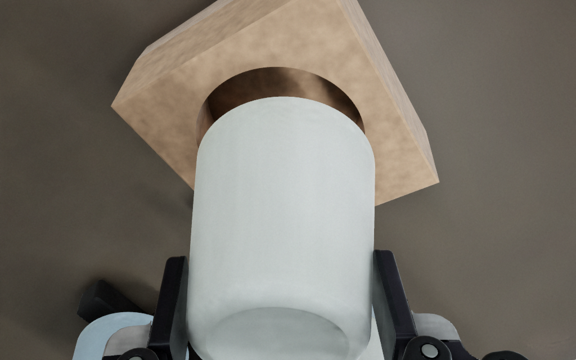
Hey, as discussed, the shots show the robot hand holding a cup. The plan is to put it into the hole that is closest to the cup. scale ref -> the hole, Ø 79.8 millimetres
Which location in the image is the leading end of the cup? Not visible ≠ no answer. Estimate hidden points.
(285, 171)

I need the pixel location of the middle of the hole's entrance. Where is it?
(279, 142)

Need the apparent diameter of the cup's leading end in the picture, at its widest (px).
178 px

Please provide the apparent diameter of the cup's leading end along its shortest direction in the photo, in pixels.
135 px

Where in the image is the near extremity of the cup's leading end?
(292, 96)

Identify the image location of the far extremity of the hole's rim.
(275, 202)

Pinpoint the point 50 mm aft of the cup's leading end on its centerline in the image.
(281, 263)

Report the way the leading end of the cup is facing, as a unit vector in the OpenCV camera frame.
[0.03, -0.66, 0.75]

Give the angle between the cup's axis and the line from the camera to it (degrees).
41°

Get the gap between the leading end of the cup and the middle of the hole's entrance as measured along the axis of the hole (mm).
24.8 mm

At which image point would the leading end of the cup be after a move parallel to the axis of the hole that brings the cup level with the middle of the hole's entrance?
(288, 136)

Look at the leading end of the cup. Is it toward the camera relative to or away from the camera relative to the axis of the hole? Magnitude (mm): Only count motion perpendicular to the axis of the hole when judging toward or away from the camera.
toward, 3.6 mm

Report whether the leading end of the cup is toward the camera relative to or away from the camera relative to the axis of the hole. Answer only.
toward

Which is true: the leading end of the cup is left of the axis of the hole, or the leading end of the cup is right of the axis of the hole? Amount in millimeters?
right, 3.7 mm

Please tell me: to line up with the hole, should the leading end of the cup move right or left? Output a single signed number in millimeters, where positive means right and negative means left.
-3.7

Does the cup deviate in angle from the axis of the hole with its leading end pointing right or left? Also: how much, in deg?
left, 1°

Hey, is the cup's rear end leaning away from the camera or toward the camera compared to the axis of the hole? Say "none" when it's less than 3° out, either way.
none
